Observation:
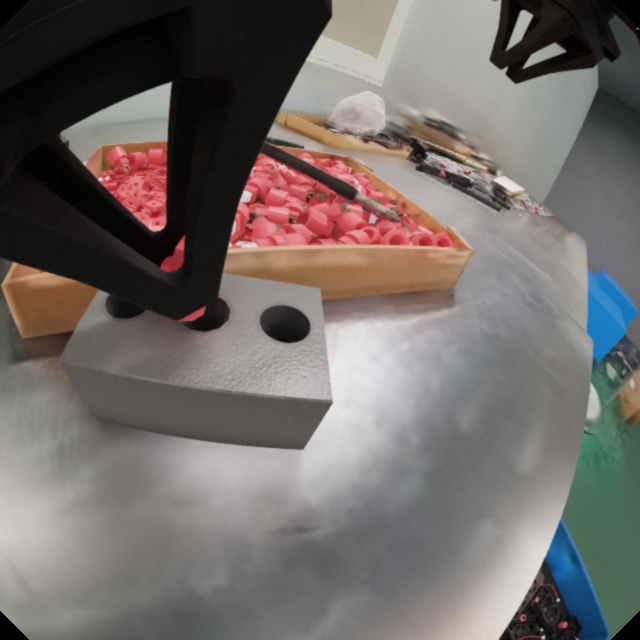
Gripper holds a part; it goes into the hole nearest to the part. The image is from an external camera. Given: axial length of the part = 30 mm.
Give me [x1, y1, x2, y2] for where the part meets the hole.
[60, 200, 240, 380]
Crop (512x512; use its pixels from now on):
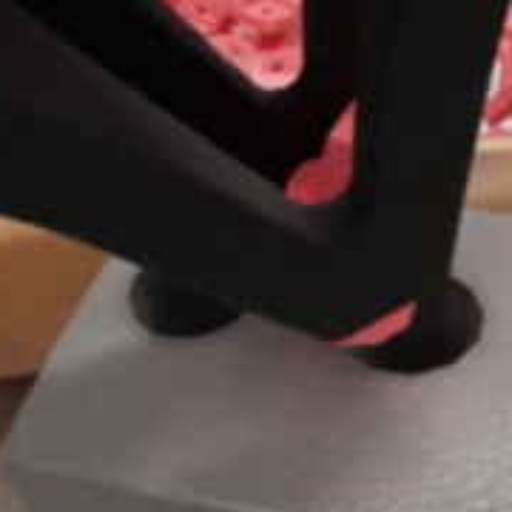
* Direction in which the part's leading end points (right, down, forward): [-0.46, 0.74, 0.49]
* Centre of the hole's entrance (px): [409, 316]

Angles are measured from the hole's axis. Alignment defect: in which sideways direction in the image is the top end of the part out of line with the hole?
Right

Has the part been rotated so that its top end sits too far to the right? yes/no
yes
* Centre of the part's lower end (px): [339, 297]

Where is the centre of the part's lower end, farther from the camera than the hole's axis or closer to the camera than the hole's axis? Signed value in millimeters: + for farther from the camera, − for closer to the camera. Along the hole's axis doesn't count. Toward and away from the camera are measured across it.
-0.5
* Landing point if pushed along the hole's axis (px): [342, 323]
